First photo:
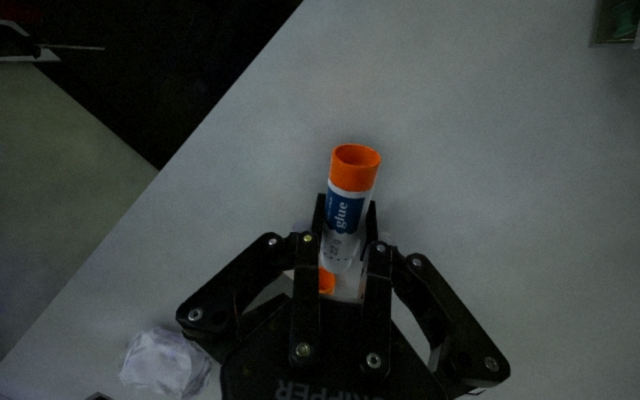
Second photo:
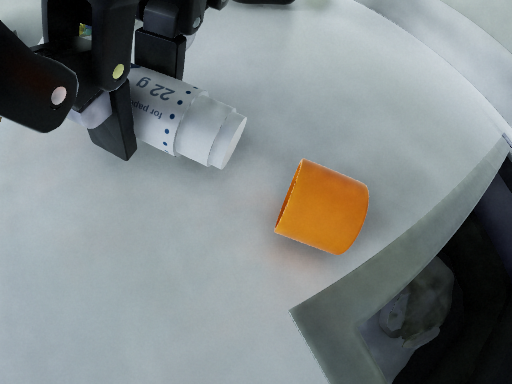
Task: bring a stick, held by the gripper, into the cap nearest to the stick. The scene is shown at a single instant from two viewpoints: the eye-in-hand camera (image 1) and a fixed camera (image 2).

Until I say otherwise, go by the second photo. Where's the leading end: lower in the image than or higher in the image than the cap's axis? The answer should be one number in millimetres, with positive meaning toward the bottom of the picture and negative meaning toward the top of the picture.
-10.2

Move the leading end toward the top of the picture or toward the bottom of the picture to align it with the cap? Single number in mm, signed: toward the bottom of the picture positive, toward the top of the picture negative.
+10.2

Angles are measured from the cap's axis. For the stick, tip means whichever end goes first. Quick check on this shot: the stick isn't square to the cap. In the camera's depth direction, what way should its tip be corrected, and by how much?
Toward the camera, 7°

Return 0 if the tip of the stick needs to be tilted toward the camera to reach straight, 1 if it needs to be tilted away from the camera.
0

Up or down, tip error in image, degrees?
Down 5°

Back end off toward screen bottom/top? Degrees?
Toward screen top, 5°

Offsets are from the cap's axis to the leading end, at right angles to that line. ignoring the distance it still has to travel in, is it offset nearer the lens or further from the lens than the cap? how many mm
further from the lens, 3.1 mm
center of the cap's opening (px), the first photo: (319, 278)
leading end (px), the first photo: (335, 262)
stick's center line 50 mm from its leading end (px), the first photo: (344, 215)
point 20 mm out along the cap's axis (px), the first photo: (322, 261)
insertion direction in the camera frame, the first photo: [-0.11, 0.86, 0.50]
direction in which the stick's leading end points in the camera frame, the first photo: [-0.09, 0.78, 0.62]
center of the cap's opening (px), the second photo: (288, 194)
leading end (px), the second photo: (234, 143)
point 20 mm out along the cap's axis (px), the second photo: (234, 174)
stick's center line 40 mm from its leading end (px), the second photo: (145, 103)
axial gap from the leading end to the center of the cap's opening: 24.9 mm
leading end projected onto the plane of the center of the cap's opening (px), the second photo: (298, 167)
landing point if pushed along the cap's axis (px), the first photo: (331, 284)
